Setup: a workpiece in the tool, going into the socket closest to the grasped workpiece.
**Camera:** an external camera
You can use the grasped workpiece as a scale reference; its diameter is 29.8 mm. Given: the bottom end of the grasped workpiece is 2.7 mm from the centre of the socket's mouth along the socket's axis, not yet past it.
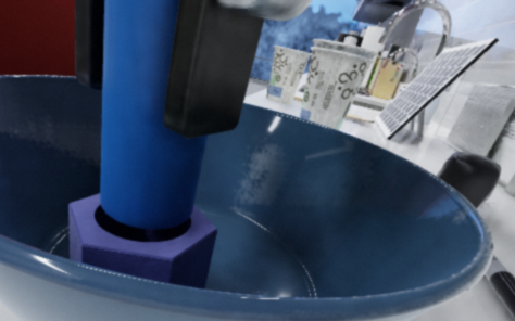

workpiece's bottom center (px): (148, 203)
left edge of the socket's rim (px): (95, 211)
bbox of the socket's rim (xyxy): [94, 195, 191, 242]
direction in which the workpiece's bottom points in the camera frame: [-0.21, 0.82, 0.53]
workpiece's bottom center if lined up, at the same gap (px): (145, 208)
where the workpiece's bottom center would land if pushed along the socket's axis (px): (147, 210)
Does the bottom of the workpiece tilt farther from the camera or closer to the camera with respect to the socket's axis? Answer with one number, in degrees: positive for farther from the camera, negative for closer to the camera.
+5
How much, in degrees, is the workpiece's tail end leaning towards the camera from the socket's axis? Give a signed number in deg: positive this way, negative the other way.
+5
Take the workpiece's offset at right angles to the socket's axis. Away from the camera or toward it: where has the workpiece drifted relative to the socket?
Away from it
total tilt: 5 degrees
